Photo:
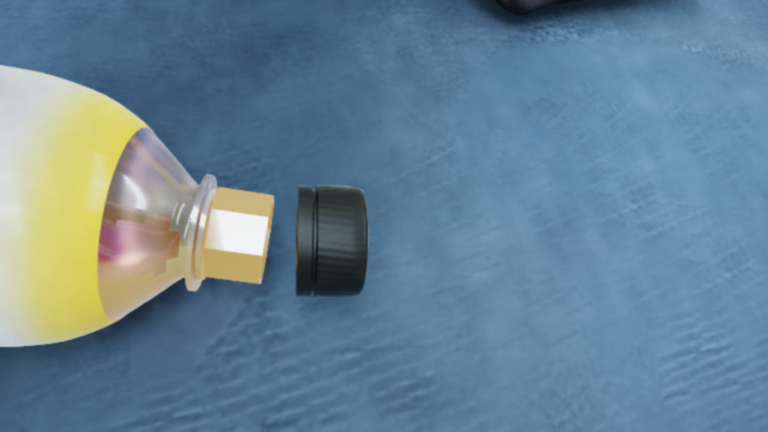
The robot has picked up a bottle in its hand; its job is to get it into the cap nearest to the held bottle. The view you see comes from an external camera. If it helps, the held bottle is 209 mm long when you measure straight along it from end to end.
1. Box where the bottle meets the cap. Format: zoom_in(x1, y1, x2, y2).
zoom_in(0, 12, 420, 432)
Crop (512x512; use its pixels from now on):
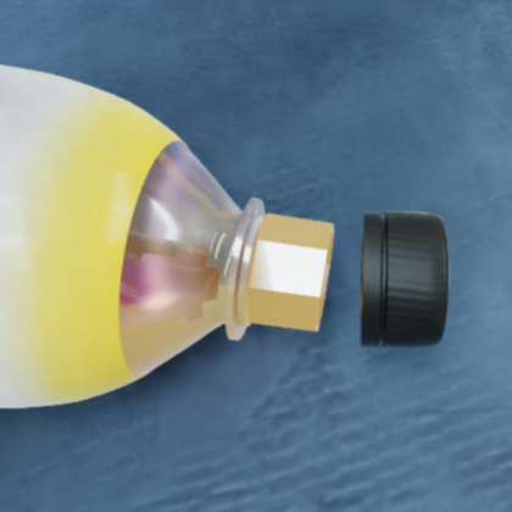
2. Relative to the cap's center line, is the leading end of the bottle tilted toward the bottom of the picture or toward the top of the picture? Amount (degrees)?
down, 7°
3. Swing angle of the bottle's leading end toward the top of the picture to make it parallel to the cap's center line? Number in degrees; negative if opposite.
7
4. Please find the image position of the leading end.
(325, 278)
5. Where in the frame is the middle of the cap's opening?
(361, 279)
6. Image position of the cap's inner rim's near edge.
(362, 279)
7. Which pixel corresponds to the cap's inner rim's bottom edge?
(360, 339)
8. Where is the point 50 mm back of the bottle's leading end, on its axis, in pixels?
(73, 244)
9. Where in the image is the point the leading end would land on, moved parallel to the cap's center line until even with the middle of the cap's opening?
(361, 278)
